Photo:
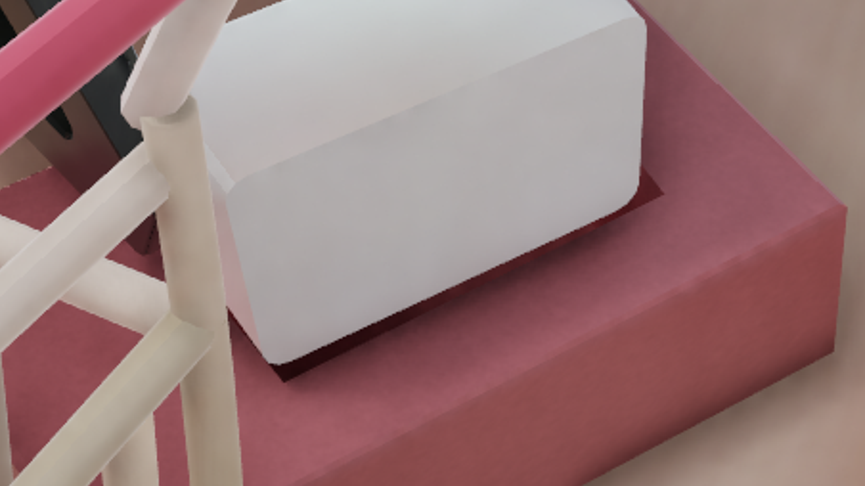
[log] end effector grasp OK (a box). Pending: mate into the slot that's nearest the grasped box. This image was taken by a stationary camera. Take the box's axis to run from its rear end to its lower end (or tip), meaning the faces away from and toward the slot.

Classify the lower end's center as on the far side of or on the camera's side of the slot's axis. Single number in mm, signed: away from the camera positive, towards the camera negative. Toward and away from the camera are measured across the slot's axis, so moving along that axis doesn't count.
-4
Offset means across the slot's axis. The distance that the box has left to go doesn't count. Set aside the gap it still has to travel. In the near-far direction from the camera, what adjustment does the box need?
Move it farther from the camera.
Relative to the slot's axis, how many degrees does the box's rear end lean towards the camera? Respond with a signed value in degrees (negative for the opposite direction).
+1
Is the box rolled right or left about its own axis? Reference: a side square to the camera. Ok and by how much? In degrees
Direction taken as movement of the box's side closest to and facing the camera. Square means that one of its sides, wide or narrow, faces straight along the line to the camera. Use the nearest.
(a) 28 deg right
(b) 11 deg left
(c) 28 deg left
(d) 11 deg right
a
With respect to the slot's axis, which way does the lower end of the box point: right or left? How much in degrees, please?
0 deg
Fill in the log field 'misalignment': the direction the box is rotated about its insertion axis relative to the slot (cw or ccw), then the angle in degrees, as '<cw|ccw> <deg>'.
cw 3
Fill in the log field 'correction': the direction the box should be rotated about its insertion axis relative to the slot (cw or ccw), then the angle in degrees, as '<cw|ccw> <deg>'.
ccw 3
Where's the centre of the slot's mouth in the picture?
(425, 221)
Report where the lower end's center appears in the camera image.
(402, 227)
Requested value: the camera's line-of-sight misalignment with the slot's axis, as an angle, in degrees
43 deg
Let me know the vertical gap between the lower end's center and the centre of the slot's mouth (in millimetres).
4 mm
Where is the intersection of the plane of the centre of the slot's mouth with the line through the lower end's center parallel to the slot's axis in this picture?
(403, 248)
